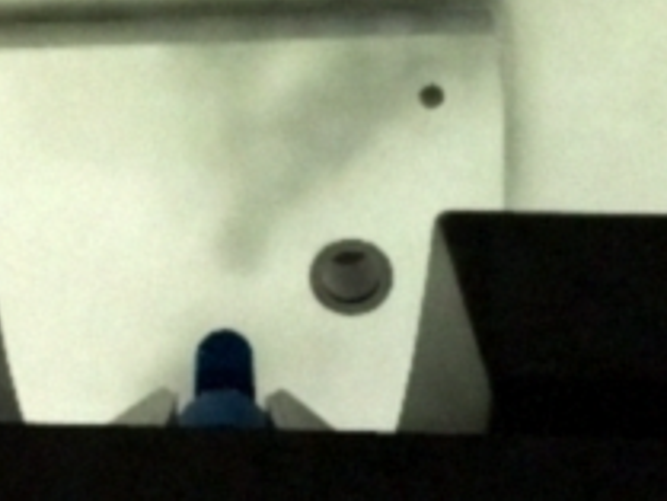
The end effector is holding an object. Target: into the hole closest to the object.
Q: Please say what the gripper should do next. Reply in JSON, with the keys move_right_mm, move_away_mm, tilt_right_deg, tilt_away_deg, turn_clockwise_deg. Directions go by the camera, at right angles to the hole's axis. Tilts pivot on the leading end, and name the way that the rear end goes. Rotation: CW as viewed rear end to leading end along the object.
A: {"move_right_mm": 19.6, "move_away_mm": -1.6, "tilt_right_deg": 0, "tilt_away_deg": 10, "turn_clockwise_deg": 0}
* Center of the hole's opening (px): (351, 277)
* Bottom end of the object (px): (224, 356)
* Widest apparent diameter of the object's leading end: 59 px
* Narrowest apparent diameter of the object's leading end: 56 px
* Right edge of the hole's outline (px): (380, 276)
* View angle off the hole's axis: 35°
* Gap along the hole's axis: 0.014 m
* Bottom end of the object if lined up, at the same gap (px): (361, 338)
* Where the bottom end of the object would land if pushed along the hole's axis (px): (224, 294)
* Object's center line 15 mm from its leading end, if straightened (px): (223, 435)
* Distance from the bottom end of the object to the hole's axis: 0.020 m
